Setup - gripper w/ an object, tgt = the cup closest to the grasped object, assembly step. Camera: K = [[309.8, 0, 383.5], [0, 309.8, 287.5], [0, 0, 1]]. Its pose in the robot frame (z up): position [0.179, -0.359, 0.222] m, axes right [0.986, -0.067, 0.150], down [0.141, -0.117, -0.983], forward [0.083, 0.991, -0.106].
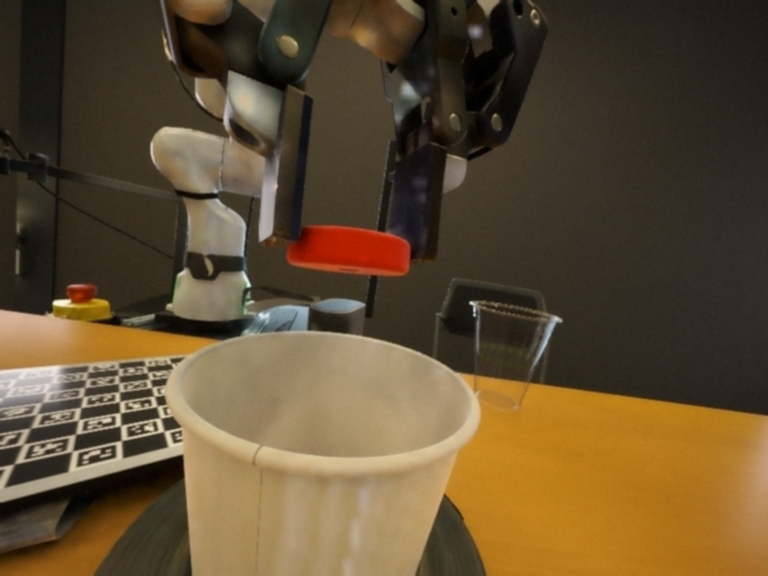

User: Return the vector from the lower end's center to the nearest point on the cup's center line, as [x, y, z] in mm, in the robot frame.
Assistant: [0.6, -0.3, 0.0]
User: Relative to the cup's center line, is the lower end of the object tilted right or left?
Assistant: Right
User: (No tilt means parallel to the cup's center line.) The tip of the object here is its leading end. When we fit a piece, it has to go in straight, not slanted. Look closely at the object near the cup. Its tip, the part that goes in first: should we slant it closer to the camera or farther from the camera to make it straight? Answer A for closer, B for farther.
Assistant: B
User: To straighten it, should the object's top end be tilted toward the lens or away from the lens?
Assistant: Toward the lens, 7 degrees.
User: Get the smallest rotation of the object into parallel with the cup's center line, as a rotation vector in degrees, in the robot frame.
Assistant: [7, 3, 0]
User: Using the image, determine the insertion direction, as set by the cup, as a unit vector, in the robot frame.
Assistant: [0.00, 0.00, -1.00]
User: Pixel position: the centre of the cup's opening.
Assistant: [336, 371]
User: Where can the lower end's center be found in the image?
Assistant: [348, 270]
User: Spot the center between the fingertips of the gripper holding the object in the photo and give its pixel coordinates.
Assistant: [349, 255]
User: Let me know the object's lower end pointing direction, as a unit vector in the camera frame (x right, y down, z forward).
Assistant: [-0.09, 1.00, -0.01]
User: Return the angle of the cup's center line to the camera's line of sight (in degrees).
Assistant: 68
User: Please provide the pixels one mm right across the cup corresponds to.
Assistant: 3.1
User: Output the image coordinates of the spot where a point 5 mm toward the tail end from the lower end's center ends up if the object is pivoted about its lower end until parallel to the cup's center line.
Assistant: [350, 254]
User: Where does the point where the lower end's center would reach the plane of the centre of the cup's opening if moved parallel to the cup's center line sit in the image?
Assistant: [334, 370]
